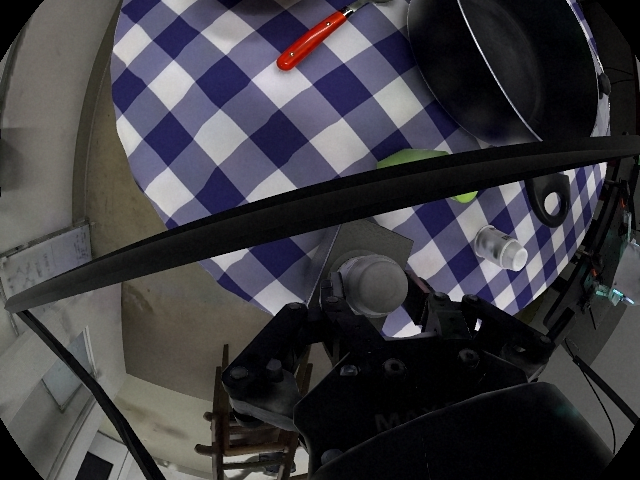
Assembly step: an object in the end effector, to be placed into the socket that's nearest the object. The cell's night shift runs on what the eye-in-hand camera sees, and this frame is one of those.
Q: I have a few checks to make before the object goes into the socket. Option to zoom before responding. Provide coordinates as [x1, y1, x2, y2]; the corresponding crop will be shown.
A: [310, 220, 420, 330]
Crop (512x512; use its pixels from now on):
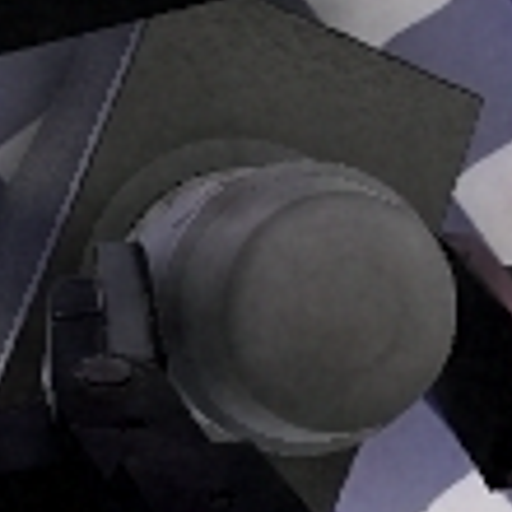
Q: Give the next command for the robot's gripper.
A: Swing the object's rear end 5 degrees right, pivoting on its leading end. Move the object 2.2 mm right. Then push it straight in.
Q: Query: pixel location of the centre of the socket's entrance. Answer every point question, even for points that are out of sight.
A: (236, 296)
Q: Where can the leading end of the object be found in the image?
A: (243, 300)
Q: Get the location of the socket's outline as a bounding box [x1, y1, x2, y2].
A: [110, 168, 356, 423]
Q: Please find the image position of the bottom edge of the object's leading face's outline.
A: (243, 431)
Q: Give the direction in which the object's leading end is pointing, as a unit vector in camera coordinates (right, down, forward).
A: [0.00, 0.15, 0.99]
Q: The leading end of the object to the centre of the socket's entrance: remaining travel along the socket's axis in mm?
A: Hard to tell when looking along the axis: roughly 2 to 25 mm. A look from the side would help.
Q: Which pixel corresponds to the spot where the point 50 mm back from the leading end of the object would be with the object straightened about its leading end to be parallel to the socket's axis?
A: (341, 315)
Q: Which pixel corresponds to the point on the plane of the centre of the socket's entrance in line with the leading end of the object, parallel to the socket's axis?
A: (225, 297)
